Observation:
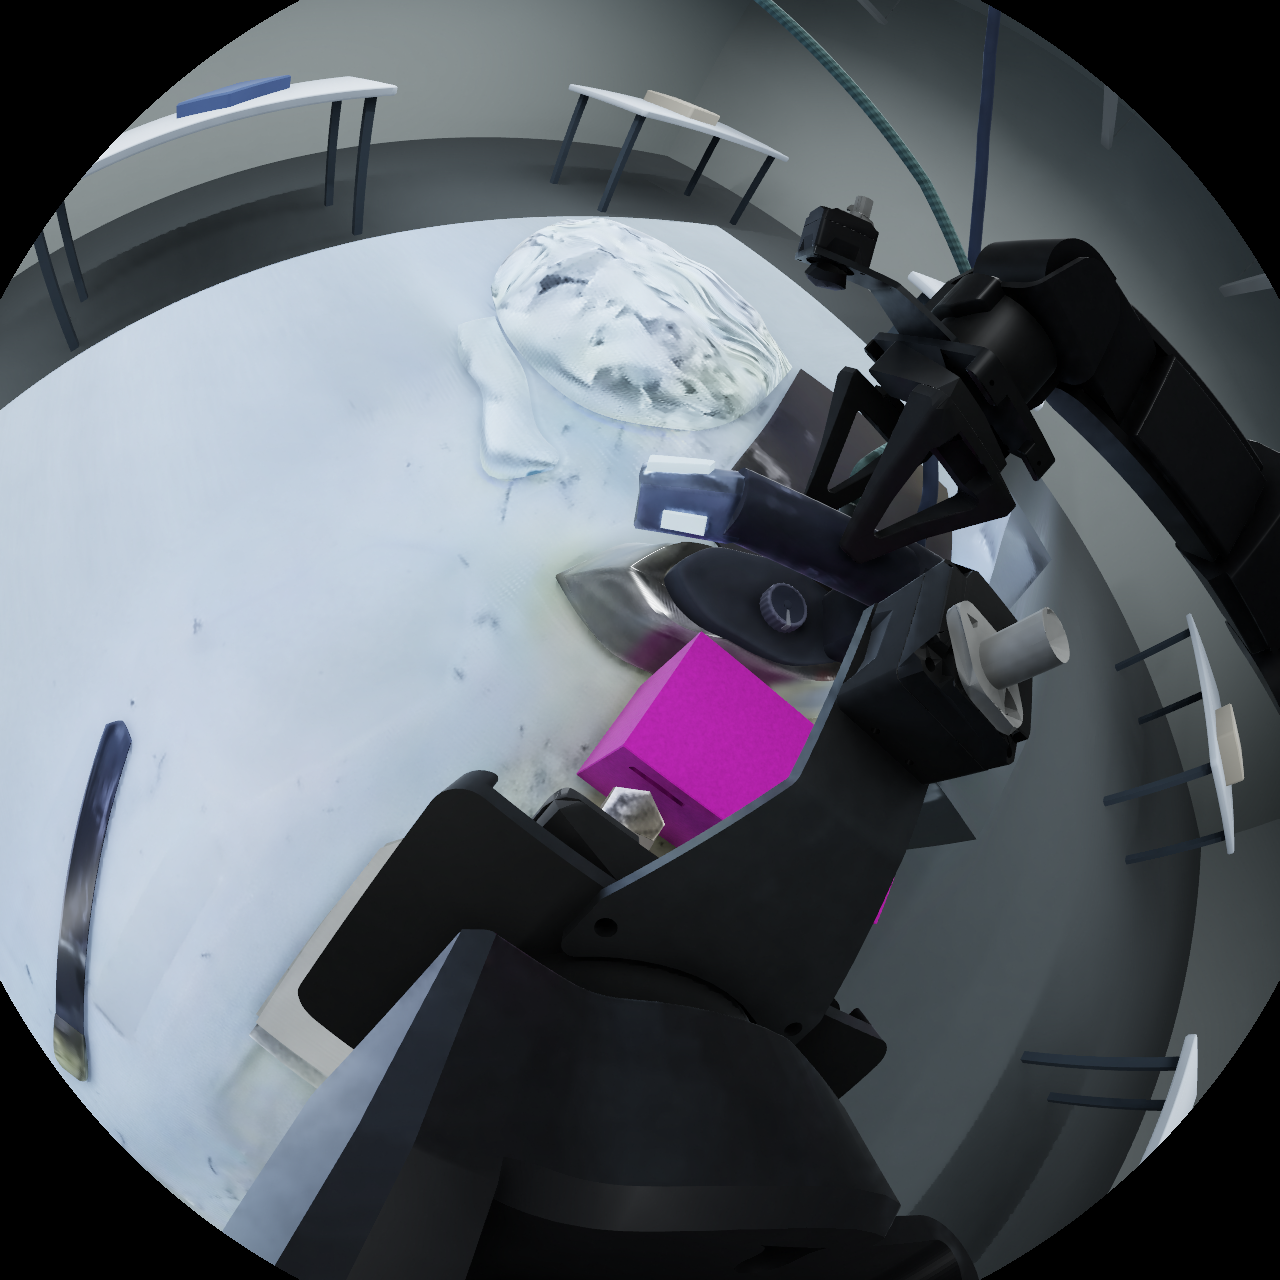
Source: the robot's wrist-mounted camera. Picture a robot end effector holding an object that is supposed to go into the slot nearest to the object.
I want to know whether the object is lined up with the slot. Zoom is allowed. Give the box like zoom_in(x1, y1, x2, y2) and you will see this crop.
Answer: zoom_in(600, 710, 720, 830)
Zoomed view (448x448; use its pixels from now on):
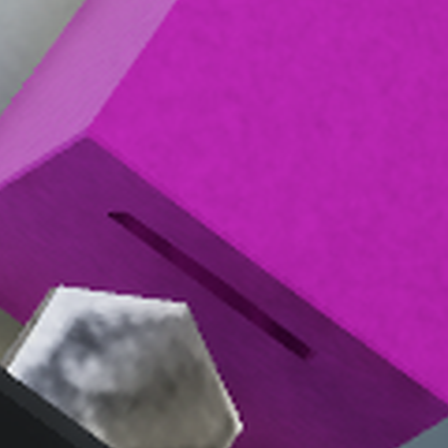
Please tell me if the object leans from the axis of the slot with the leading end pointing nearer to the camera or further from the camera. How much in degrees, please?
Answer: 3.5 deg further
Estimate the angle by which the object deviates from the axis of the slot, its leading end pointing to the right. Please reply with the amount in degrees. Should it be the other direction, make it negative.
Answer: -0.6
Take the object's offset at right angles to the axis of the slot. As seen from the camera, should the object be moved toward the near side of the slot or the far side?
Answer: far
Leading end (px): (182, 305)
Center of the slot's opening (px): (216, 286)
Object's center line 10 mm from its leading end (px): (132, 382)
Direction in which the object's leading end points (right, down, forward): [0.50, -0.65, 0.57]
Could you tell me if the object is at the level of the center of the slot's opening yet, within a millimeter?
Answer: No
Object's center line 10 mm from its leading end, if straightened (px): (130, 383)
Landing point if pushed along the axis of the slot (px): (209, 262)
